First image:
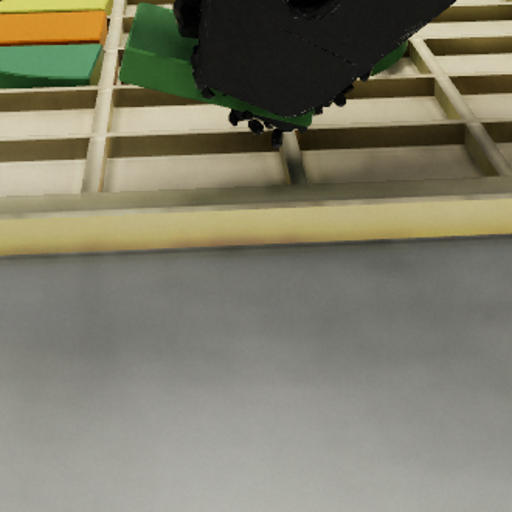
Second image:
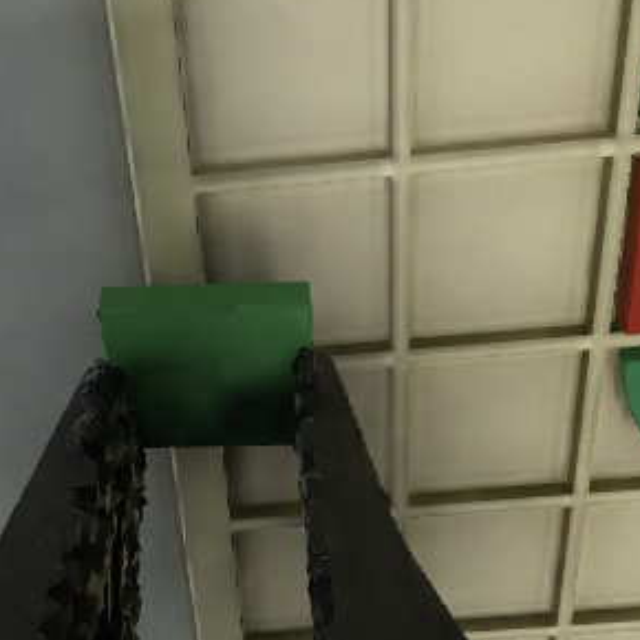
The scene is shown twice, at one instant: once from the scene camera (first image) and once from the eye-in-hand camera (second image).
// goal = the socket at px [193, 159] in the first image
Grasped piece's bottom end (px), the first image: (216, 77)
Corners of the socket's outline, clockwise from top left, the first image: (105, 137), (280, 130), (292, 185), (95, 193)
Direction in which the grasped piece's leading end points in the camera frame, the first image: [-0.25, 0.90, 0.35]
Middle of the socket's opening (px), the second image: (297, 275)
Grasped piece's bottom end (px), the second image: (212, 357)
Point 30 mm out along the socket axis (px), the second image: (310, 381)
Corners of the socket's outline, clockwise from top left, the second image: (191, 191), (392, 174), (394, 352), (211, 366)
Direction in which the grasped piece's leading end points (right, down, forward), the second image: [0.01, -0.72, 0.70]
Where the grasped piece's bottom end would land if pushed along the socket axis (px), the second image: (215, 306)
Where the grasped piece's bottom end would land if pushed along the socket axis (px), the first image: (221, 184)
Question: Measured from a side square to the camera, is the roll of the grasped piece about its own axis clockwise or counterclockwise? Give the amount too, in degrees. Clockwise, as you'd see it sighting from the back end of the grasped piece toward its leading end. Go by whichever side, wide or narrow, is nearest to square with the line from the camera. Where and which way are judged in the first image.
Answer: 3° counterclockwise
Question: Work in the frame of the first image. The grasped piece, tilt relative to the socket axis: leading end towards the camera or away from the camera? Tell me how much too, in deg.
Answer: 2° away
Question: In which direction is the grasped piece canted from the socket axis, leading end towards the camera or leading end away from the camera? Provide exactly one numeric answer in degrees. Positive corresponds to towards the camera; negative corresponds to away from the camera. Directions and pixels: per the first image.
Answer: -2
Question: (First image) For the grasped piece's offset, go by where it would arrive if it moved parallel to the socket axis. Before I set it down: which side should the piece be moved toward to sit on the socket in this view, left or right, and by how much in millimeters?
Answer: Left, 3.8 millimeters
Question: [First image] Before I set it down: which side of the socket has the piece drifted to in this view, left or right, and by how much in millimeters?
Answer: Right, 3.8 millimeters
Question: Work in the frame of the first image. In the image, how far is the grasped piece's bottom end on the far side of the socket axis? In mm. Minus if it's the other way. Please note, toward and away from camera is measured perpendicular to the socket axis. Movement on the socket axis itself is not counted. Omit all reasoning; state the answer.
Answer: -12.2
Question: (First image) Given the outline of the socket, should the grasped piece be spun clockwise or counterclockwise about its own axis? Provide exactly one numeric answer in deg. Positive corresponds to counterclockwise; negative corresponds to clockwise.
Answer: 2
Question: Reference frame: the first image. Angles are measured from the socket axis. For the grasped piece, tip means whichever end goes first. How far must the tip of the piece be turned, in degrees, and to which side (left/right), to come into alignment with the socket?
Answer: 16 degrees, right
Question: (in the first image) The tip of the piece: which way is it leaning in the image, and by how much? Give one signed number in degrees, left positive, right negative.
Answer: 16°
